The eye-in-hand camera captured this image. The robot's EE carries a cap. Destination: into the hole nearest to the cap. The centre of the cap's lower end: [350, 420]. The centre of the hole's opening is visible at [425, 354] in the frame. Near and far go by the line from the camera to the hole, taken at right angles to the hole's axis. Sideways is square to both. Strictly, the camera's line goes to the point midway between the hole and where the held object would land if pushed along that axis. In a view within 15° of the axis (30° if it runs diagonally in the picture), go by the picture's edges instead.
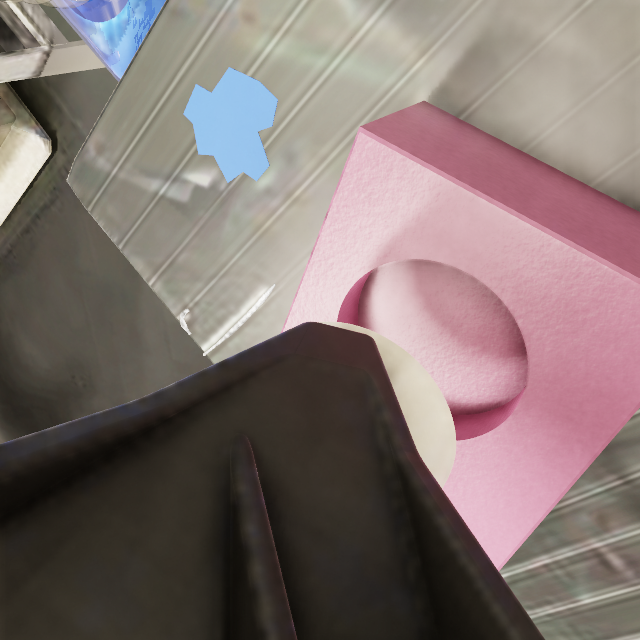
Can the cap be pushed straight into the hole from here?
No. Shift the cap 3.1 mm right and 4.0 mm to the near side. Then push it straight in.
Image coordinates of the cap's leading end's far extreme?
[304, 477]
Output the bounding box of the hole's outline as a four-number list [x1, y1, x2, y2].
[336, 259, 528, 441]
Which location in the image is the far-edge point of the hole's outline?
[376, 413]
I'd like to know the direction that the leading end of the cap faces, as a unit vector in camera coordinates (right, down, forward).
[0.46, -0.41, 0.79]
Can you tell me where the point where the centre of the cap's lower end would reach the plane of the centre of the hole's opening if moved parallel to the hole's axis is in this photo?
[404, 356]
